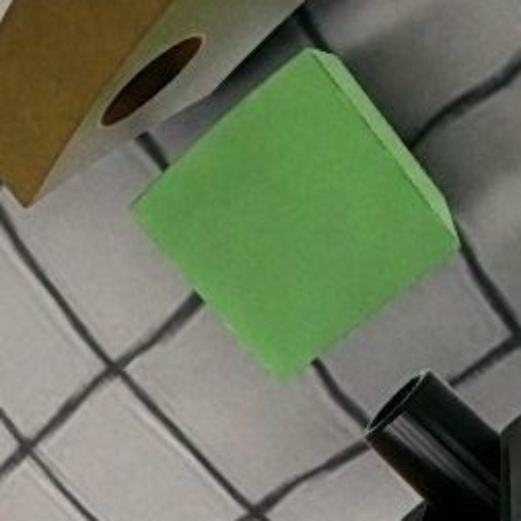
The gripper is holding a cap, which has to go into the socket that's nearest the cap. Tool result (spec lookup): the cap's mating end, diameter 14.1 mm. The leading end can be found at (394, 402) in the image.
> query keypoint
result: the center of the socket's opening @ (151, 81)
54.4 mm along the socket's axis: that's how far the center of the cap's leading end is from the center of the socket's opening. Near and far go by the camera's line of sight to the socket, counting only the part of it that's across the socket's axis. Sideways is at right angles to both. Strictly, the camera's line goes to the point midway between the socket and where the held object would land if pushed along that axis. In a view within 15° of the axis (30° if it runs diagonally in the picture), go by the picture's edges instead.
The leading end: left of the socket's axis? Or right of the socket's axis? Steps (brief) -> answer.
Leading end at (394, 402), socket at (151, 81)
Gap along the axis ≈ 54.4 mm
Pushed straight in, it lands at (123, 95)
Its miss has a component of 30.6 px left
Scale that way ≈ 7.97 px/mm
Offset = 30.6 / 7.97 = 3.8 mm
Answer: left

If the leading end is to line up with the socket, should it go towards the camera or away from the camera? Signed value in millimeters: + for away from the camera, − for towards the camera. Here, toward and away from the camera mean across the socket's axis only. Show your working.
Leading end at (394, 402), socket at (151, 81)
Gap along the axis ≈ 54.4 mm
Pushed straight in, it lands at (123, 95)
Its miss has a component of 8.0 px towards the camera
Scale that way ≈ 1.76 px/mm
Offset = 8.0 / 1.76 = 4.5 mm
Answer: 4.5

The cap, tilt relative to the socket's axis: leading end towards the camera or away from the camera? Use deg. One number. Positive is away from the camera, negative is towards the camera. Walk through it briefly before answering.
If it were straight, the cap would be seen about 111° from end-on
It's seen about 97° from end-on
Its tail end leans 111 - 97 = 14° towards the camera, so its leading end points away from the camera
Answer: 14
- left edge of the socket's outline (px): (102, 125)
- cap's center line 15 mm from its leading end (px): (470, 474)
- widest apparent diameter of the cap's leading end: 99 px
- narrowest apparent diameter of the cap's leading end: 12 px
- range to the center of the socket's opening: 9.2 cm
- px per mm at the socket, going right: 7.8
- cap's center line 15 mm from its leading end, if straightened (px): (461, 470)
